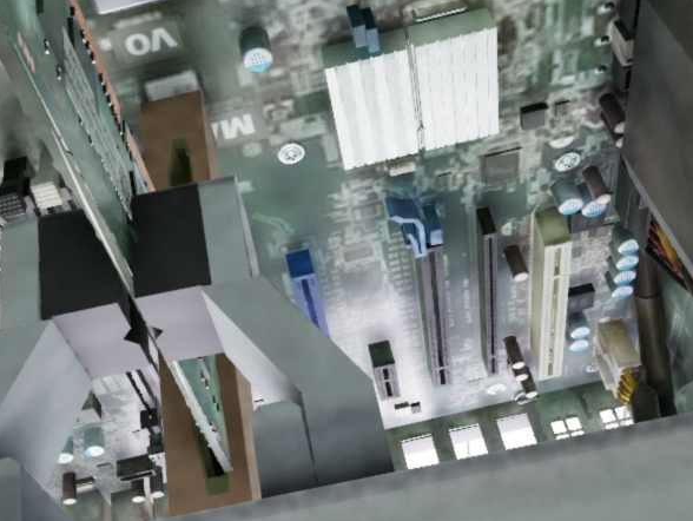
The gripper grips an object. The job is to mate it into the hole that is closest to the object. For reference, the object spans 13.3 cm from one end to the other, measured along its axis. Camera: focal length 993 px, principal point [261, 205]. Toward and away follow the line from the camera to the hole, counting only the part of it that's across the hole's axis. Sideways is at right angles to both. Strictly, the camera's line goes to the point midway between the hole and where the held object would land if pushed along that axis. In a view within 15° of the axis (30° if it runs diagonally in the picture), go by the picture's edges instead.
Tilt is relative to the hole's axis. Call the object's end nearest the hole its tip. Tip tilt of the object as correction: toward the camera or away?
As correction, the tip should be tilted 9° toward the camera.

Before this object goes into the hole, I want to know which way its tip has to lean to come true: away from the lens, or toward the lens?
Toward the lens

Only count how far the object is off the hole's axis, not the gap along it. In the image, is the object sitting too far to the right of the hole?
Yes

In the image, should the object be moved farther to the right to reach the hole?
No

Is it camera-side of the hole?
Yes.

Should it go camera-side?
No.

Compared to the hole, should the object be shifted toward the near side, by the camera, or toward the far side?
Toward the far side, 3 mm.
